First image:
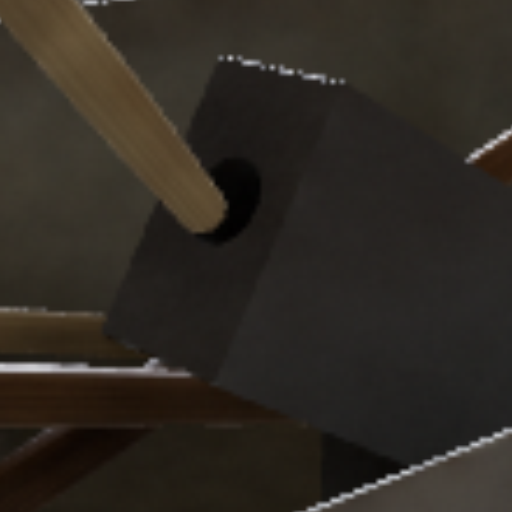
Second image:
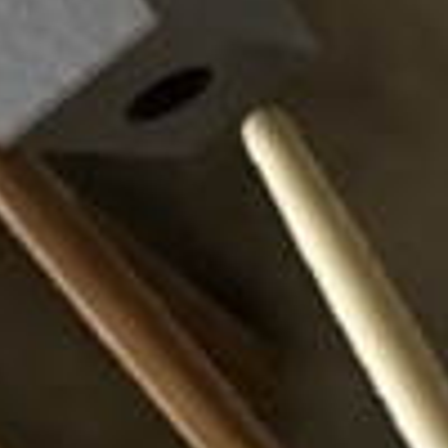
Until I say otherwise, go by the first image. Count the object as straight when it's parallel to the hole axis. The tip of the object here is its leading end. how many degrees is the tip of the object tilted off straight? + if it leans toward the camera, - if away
-3°
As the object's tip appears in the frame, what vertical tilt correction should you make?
Tip tilted up
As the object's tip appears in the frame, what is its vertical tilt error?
Tip tilted down
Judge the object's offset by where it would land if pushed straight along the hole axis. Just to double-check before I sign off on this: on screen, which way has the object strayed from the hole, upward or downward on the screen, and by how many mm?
Downward, 1.8 mm
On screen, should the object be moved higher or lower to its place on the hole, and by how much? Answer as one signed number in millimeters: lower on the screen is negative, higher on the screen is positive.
+1.8 mm
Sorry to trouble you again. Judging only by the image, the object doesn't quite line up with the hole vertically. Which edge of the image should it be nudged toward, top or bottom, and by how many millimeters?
Top, 1.8 mm
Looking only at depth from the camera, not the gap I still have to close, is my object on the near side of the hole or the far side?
It's on the near side.
